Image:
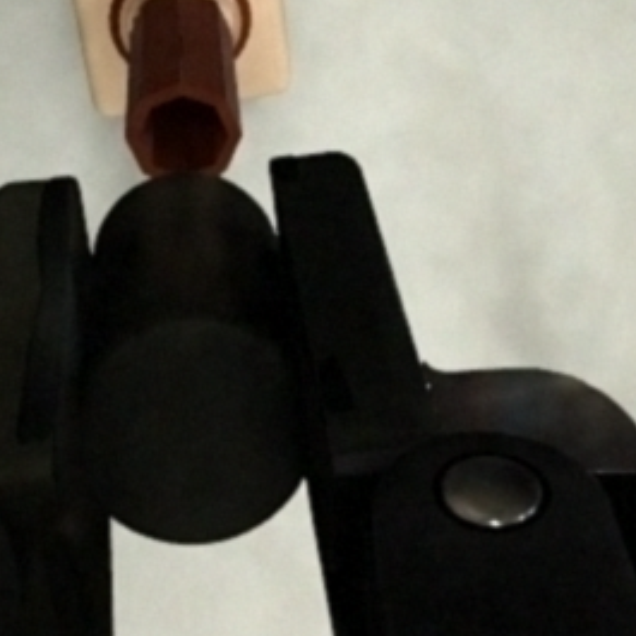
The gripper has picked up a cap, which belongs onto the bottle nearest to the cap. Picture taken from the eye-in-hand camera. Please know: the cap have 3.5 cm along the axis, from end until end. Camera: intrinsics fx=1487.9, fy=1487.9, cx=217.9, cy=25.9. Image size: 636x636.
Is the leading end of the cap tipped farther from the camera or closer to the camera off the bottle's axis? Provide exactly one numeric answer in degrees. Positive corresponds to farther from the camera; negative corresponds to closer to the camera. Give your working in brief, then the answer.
Leading end at (186, 260)
30 mm back along its center line: (191, 403)
If it were straight, that would be at (192, 486)
The difference has a component of 75.3 px closer to the camera
At about 11.45 px/mm, that's 75.3 / 11.45 = 6.6 mm
Its back end leans asin(6.6 / 30) = 13° that way, so its leading end points farther from the camera
=> +13

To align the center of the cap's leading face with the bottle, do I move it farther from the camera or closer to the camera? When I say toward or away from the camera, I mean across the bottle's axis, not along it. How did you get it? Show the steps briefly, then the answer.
Leading end at (186, 260), bottle at (183, 136)
Gap along the axis ≈ 29.1 mm
Pushed straight on, it lands at (182, 116)
Its miss has a component of 19.8 px closer to the camera
Scale that way ≈ 8.26 px/mm
Offset = 19.8 / 8.26 = 2.4 mm
=> Farther
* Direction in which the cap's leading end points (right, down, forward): [-0.03, -0.18, 0.98]
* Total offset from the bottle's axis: 2.4 mm
